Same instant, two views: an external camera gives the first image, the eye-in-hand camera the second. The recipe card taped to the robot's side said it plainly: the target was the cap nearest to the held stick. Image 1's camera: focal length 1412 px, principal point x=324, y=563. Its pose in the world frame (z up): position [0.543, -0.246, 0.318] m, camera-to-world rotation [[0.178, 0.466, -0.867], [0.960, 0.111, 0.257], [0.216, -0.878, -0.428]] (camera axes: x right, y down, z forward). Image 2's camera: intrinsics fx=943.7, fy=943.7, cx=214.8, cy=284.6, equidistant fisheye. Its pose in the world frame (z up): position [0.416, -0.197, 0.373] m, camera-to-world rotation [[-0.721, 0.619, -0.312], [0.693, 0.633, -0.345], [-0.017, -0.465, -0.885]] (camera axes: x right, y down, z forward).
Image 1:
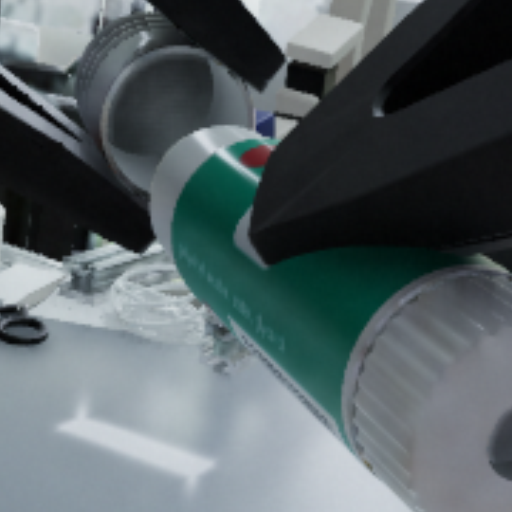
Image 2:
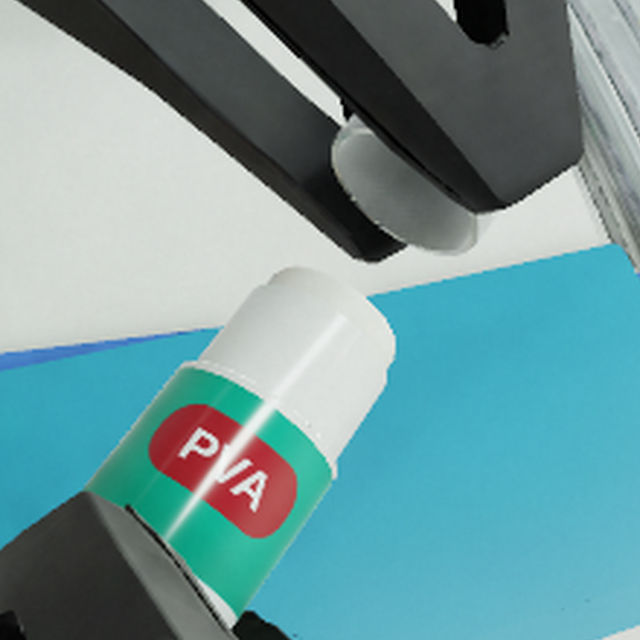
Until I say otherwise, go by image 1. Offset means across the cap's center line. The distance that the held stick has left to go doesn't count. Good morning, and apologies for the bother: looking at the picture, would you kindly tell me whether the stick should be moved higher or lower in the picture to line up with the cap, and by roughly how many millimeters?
Higher, by 4 mm
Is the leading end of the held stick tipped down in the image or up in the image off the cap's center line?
down
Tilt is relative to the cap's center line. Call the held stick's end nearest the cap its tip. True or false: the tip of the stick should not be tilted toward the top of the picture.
False
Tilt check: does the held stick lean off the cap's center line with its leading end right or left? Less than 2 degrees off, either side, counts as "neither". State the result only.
left
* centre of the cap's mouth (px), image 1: x=178, y=127
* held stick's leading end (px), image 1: x=212, y=195
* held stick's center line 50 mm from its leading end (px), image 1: x=385, y=330
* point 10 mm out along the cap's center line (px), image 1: x=196, y=149
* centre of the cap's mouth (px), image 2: x=403, y=194
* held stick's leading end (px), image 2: x=335, y=313
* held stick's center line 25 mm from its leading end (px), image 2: x=200, y=499
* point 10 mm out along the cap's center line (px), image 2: x=352, y=258
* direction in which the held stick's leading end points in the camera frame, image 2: [0.57, -0.71, 0.40]
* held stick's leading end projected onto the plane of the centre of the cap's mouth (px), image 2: x=409, y=218
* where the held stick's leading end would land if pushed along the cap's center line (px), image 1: x=185, y=159
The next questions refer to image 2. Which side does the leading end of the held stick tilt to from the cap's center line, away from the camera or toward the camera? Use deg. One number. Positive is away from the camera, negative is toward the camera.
5.0
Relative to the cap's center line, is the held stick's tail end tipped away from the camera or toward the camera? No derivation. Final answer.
toward
